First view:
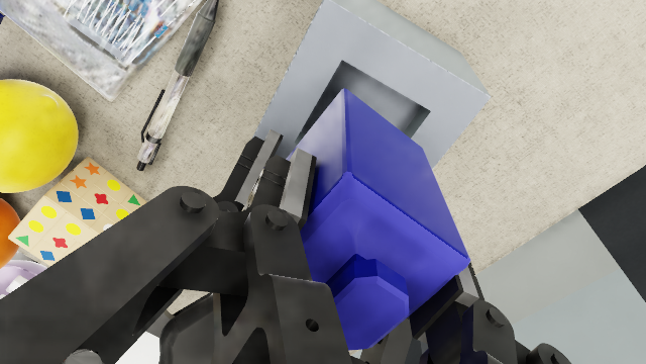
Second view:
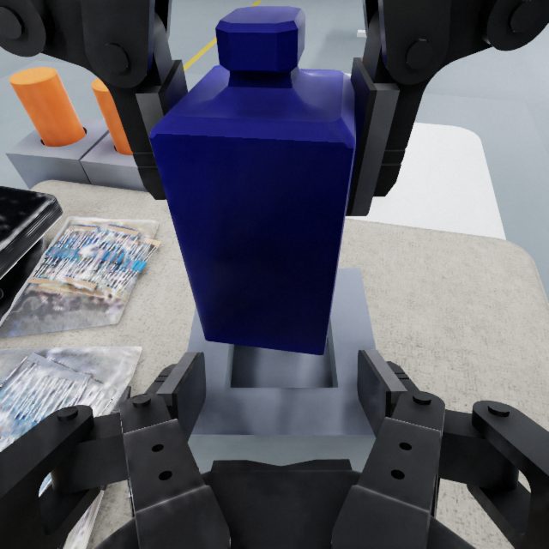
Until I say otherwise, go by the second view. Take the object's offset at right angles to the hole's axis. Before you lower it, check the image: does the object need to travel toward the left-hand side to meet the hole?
No

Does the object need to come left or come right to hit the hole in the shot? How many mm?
Right, 3.1 mm

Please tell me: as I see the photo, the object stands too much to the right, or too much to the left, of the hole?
Too much to the left

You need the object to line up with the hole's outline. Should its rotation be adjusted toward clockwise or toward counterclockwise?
It should be adjusted toward counterclockwise.

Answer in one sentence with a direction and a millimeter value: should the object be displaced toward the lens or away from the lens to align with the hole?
It should be displaced 1.7 mm away from the lens.

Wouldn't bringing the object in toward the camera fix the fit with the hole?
No

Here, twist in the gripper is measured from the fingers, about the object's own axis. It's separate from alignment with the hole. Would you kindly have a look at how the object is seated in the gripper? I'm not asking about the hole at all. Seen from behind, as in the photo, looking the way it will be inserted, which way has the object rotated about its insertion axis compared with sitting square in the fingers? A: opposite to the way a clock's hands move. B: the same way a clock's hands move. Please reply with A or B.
B

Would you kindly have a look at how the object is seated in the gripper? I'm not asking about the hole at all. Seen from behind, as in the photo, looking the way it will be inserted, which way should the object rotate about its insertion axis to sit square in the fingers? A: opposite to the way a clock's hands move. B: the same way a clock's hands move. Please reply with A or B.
A

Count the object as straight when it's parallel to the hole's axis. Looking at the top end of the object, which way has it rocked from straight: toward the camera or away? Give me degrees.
Away from the camera, 5°
